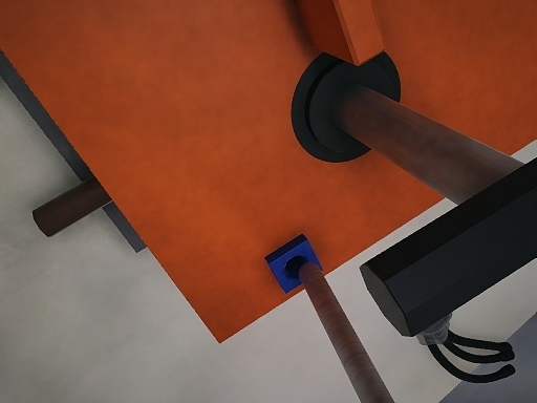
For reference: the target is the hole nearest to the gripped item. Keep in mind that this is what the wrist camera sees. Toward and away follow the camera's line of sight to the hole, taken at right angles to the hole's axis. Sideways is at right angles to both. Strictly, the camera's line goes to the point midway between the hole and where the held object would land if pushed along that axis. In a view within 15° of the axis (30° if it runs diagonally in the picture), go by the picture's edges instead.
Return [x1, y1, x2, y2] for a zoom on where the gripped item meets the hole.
[240, 220, 350, 330]
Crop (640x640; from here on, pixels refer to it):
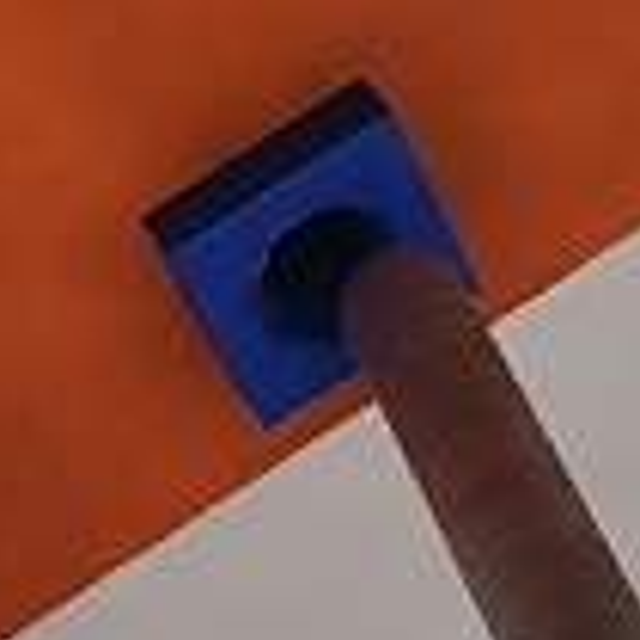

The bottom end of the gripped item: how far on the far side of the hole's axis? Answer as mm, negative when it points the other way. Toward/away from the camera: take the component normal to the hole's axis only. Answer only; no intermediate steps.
-0.2

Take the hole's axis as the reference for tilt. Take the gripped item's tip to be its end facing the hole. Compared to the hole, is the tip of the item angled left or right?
Right.

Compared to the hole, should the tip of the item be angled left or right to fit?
Left.

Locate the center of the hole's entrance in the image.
(329, 276)

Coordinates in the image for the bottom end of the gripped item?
(384, 272)

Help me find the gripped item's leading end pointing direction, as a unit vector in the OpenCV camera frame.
[-0.24, -0.47, 0.85]

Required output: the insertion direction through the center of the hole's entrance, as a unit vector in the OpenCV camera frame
[-0.37, -0.43, 0.83]

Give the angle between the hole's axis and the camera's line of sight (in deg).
42°

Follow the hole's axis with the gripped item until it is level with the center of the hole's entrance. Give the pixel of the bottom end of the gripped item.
(363, 246)

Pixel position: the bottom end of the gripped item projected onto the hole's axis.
(350, 303)
